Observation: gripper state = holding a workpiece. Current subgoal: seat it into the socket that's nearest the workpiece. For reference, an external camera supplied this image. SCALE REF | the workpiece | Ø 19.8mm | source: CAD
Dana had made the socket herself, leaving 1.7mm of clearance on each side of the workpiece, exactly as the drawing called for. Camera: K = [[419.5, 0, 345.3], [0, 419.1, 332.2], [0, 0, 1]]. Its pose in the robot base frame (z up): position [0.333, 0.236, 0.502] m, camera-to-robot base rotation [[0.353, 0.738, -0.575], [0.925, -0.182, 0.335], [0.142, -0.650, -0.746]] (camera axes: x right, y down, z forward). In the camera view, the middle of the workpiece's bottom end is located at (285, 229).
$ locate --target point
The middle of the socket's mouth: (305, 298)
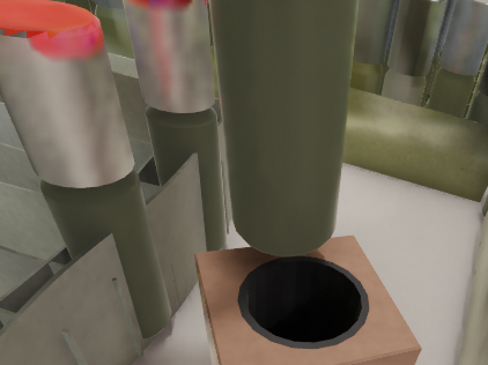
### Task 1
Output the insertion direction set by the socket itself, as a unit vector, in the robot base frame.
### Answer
[0.00, 0.00, -1.00]
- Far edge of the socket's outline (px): (306, 260)
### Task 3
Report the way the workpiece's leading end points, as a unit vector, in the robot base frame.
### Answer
[0.03, 0.03, -1.00]
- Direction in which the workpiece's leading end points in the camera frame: [-0.10, 0.66, 0.74]
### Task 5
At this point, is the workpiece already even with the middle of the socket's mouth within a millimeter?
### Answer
No
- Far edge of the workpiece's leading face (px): (288, 203)
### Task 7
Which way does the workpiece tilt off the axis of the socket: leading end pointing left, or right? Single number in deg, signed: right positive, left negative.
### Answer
2
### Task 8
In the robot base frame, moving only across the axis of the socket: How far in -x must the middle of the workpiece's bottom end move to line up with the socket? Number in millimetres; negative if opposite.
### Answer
-11
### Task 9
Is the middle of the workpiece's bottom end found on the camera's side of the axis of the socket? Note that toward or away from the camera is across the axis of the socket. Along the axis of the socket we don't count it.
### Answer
No
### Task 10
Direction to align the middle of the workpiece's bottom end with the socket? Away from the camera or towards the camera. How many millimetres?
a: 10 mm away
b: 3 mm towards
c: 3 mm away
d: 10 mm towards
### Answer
d
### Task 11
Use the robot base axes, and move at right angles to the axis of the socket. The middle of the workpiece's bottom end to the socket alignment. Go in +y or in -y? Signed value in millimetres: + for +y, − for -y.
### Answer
1
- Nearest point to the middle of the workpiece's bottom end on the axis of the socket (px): (308, 262)
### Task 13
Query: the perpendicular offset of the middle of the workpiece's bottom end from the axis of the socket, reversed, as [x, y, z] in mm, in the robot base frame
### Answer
[10.8, 1.4, 0.0]
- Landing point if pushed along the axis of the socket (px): (283, 264)
